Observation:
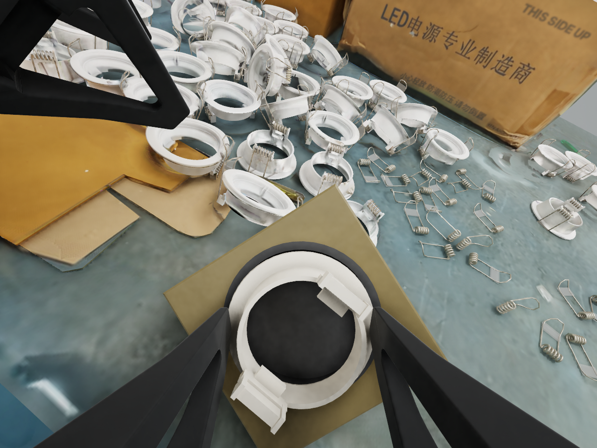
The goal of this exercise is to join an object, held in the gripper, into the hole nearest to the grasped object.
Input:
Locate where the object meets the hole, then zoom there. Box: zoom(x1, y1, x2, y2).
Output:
zoom(120, 148, 420, 448)
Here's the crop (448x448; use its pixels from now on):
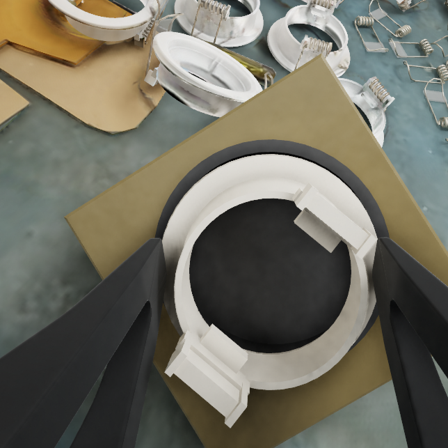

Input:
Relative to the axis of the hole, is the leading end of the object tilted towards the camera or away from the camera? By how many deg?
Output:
5° away

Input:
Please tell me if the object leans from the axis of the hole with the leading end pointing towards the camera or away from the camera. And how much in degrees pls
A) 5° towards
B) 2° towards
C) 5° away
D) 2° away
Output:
C

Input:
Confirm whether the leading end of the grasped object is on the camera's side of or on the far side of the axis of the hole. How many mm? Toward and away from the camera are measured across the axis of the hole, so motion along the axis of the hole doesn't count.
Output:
0.1 mm to the camera's side

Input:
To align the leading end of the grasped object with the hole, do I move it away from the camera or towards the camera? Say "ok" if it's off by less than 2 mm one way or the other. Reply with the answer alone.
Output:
ok

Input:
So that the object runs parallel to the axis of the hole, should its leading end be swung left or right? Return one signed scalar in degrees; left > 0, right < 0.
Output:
-3

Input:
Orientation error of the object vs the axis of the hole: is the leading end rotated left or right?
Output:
left

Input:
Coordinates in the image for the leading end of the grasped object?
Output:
x=270, y=264

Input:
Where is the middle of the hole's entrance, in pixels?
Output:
x=270, y=258

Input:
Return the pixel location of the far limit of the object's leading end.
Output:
x=256, y=378

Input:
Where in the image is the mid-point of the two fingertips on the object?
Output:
x=269, y=255

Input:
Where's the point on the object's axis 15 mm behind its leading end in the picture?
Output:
x=271, y=284

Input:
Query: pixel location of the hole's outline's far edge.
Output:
x=257, y=363

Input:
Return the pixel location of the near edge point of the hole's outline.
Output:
x=283, y=152

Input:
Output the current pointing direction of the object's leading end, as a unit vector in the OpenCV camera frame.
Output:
[-0.01, 0.06, 1.00]

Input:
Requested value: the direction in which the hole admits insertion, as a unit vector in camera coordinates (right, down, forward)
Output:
[0.06, -0.01, 1.00]

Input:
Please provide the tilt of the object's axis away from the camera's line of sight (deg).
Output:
17

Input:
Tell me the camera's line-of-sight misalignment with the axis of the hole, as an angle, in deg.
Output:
21

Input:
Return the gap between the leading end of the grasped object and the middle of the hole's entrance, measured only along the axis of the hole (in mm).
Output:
4.8

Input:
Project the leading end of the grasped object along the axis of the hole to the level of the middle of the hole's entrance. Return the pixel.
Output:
x=270, y=258
